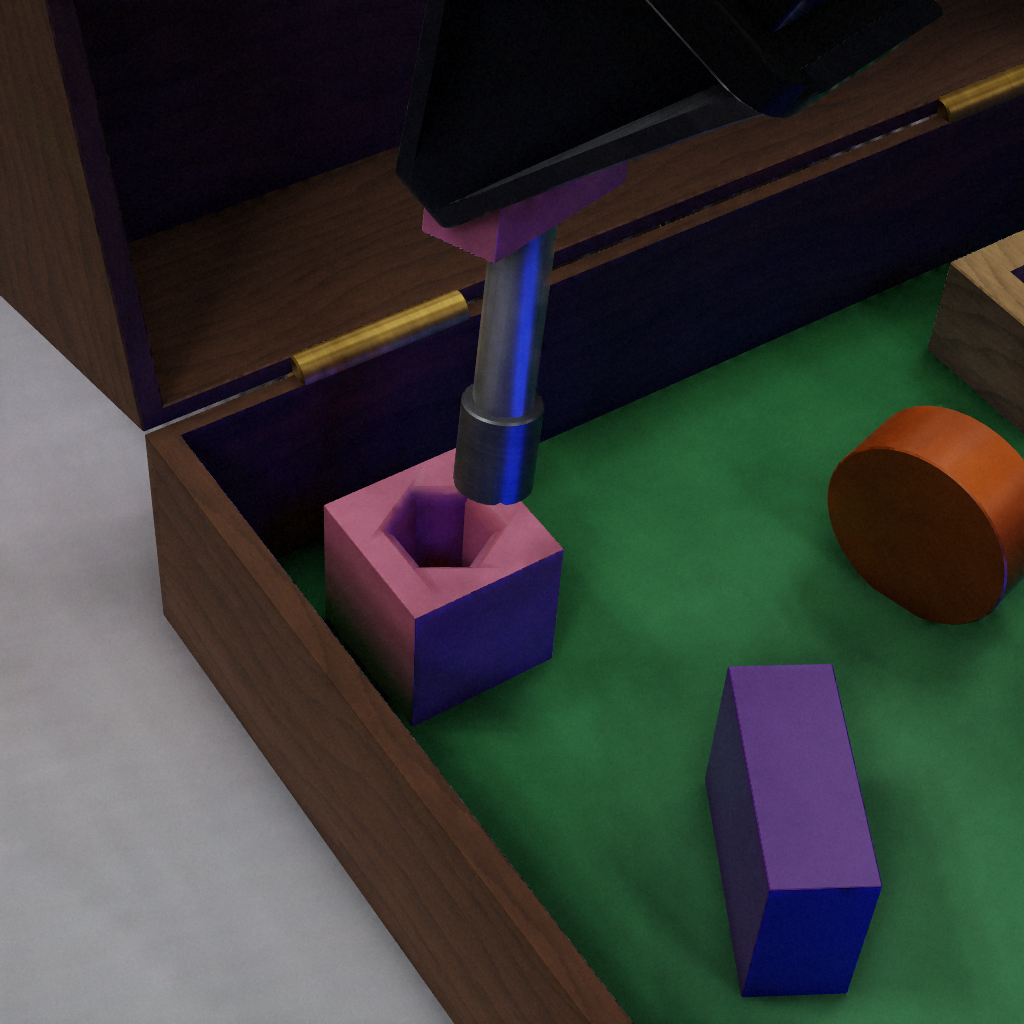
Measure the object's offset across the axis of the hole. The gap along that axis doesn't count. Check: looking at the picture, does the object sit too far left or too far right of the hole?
Too far right
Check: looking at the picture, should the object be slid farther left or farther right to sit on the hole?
Farther left
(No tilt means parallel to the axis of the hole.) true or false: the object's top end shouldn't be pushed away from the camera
true
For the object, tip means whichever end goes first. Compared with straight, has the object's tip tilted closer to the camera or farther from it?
Closer to the camera.
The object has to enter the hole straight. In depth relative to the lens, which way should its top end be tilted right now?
Toward the lens
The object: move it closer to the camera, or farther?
Farther
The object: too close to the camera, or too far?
Too close
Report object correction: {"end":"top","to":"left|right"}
{"end":"top","to":"left"}
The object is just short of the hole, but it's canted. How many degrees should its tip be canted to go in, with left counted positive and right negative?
-2.6°
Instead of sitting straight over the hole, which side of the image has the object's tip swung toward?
Left
